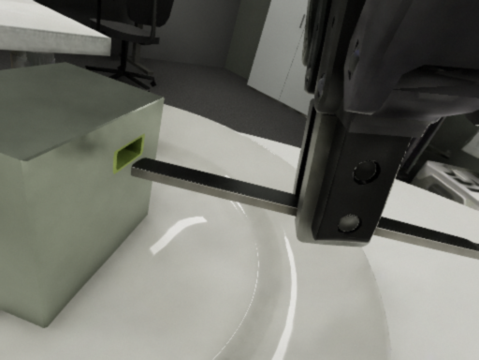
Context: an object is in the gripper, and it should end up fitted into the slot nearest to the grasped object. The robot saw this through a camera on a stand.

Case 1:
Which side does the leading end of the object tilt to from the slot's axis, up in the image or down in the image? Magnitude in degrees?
Down, 6°
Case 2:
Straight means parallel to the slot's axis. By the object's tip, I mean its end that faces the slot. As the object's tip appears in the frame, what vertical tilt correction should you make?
Tip tilted up
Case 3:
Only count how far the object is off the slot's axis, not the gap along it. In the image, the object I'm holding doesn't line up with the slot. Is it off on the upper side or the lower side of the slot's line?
lower
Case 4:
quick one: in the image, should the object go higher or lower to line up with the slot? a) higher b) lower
a
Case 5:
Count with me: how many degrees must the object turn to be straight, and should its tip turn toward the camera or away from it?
3 degrees, away from the camera.
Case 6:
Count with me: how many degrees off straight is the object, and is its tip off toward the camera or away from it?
3 degrees, toward the camera.
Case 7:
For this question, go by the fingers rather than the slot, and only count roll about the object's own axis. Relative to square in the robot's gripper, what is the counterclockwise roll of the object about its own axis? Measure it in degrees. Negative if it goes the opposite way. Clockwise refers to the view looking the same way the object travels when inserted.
-9
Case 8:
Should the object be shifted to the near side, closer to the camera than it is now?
No
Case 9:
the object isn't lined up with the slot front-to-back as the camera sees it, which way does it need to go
back, away from the camera
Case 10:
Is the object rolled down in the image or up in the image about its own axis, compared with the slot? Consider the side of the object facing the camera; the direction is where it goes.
Up
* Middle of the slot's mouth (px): (129, 152)
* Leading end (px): (136, 165)
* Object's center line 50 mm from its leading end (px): (287, 203)
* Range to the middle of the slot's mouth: 10.7 cm
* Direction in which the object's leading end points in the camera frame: [-0.97, -0.24, -0.01]
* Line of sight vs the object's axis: 70°
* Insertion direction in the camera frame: [-0.94, -0.35, 0.05]
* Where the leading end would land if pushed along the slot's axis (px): (114, 157)
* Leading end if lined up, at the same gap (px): (150, 160)
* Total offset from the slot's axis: 10 mm
